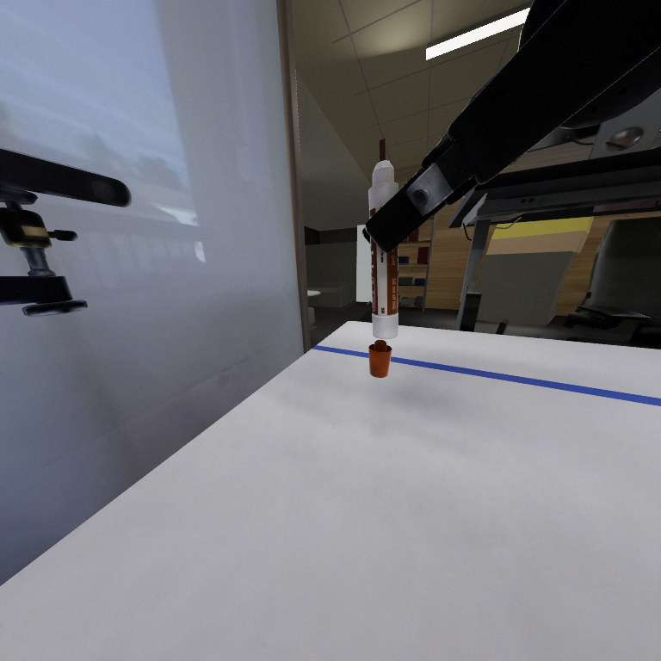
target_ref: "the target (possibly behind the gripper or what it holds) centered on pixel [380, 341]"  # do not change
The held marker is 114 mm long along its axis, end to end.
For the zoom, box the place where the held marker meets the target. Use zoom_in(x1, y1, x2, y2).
zoom_in(320, 270, 420, 370)
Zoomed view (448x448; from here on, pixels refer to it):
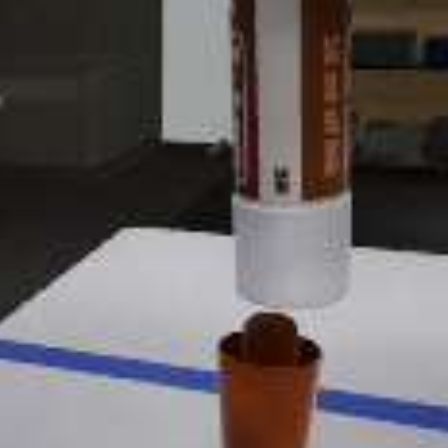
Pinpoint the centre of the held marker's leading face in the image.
(292, 290)
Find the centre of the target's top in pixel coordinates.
(271, 318)
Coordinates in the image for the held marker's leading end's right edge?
(350, 290)
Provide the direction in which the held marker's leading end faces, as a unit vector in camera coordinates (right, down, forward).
[0.10, 0.95, 0.31]
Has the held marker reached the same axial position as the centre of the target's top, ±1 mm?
No
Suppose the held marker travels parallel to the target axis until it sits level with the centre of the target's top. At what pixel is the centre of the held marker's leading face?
(289, 335)
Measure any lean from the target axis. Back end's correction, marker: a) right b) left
a
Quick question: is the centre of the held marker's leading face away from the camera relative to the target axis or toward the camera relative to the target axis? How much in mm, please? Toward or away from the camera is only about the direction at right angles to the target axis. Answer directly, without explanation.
Toward, 7.3 mm
